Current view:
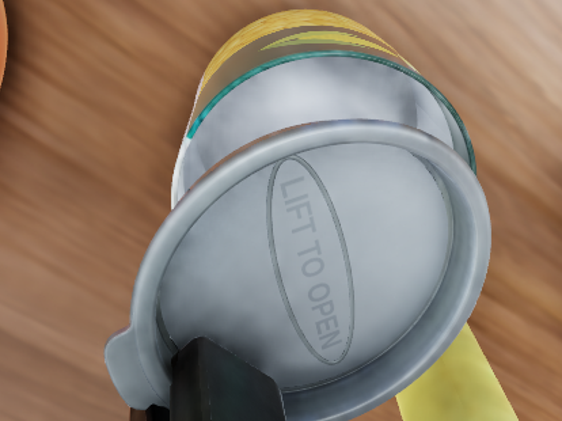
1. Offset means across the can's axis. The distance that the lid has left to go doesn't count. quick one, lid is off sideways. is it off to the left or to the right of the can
to the left

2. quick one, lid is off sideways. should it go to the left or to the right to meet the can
to the right

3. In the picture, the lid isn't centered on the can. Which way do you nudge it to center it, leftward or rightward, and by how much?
Rightward, 5.8 mm

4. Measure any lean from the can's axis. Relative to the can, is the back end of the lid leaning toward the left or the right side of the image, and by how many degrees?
Toward the right side, 11 degrees

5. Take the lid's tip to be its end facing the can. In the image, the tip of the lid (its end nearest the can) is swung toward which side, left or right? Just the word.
left

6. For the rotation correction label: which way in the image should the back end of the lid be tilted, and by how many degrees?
Left, 11°

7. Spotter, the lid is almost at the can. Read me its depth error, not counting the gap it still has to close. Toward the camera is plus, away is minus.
-4.2 mm

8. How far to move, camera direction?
4.2 mm toward the camera.

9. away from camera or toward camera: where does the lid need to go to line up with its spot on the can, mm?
toward camera, 4.2 mm

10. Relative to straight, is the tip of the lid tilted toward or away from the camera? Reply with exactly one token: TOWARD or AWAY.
TOWARD

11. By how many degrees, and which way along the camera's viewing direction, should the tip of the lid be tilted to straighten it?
8° away from the camera
